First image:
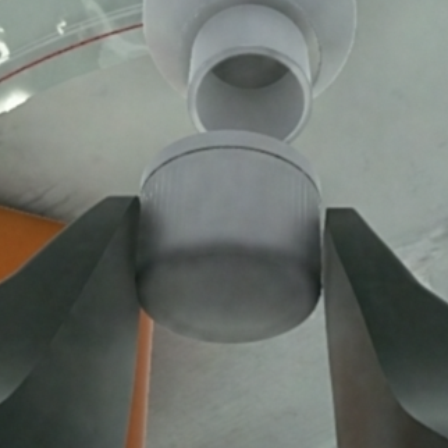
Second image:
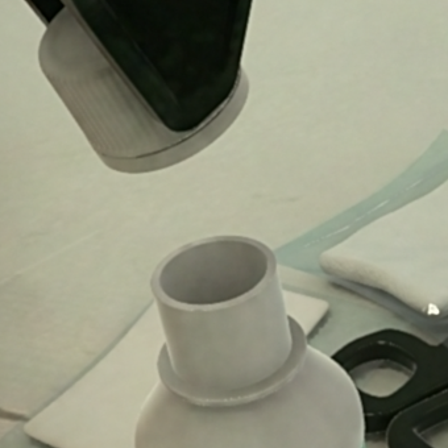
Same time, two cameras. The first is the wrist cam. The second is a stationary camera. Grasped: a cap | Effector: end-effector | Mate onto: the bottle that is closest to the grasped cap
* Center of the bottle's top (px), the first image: (250, 103)
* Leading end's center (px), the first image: (230, 191)
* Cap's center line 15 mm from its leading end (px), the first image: (228, 268)
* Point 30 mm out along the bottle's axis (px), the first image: (250, 191)
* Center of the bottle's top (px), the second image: (213, 270)
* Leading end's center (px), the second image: (172, 114)
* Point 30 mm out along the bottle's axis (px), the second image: (179, 123)
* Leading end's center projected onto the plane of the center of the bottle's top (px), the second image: (206, 263)
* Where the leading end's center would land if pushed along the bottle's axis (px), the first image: (233, 101)
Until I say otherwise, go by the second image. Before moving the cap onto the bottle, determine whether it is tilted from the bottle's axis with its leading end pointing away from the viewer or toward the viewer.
Away
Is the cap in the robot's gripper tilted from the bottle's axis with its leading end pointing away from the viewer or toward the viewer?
Away
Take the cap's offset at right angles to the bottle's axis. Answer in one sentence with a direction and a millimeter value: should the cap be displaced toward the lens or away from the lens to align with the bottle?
It should be displaced 2.9 mm toward the lens.
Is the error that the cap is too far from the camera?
Yes
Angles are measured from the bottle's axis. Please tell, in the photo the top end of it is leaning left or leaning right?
left
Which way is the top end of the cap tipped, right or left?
It's tipped left.
